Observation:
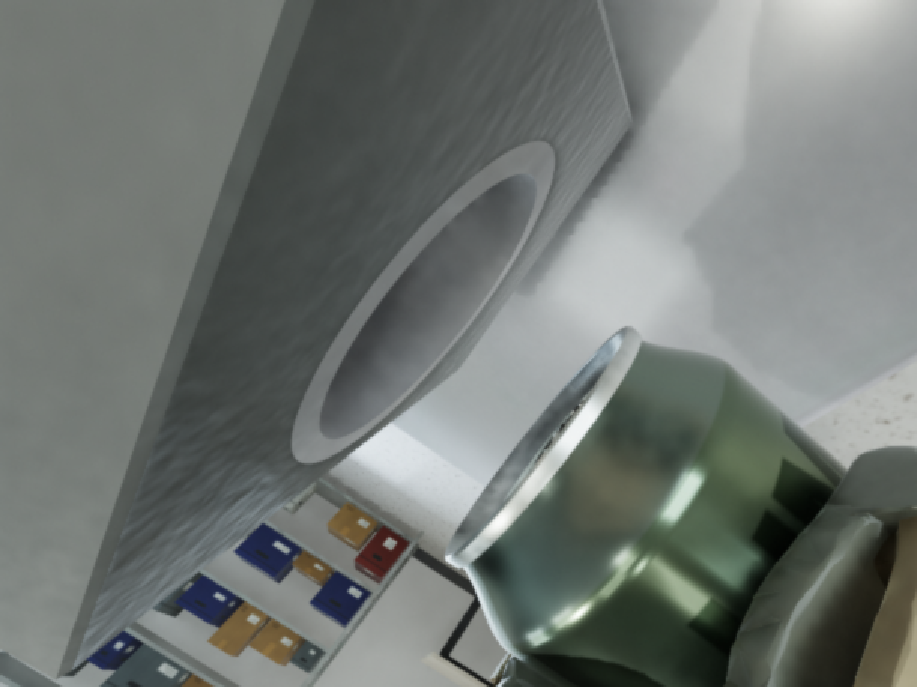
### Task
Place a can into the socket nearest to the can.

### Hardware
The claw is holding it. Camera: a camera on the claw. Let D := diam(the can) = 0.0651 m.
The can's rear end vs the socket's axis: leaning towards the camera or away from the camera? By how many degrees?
0°
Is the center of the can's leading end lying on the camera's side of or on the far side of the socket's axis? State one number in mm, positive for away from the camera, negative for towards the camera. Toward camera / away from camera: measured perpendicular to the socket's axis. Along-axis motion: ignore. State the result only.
-22.8
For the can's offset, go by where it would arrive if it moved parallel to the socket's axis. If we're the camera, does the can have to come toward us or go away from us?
away from us
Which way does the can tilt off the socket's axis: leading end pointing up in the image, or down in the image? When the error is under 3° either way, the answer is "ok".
ok
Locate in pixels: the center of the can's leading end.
x=535, y=436
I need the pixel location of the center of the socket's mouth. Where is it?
x=438, y=315
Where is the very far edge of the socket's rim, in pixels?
x=457, y=335
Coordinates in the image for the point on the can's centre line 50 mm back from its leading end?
x=728, y=588
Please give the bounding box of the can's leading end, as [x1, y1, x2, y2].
[443, 323, 629, 558]
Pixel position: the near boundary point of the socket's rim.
x=400, y=275
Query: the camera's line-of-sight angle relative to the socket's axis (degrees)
78°
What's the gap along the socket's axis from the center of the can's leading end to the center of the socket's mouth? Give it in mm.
32.0 mm
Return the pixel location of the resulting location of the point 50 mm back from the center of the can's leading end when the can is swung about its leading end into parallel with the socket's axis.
x=727, y=587
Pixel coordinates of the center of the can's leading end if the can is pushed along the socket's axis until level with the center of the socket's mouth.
x=392, y=324
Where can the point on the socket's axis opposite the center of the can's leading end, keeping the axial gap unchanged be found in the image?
x=549, y=404
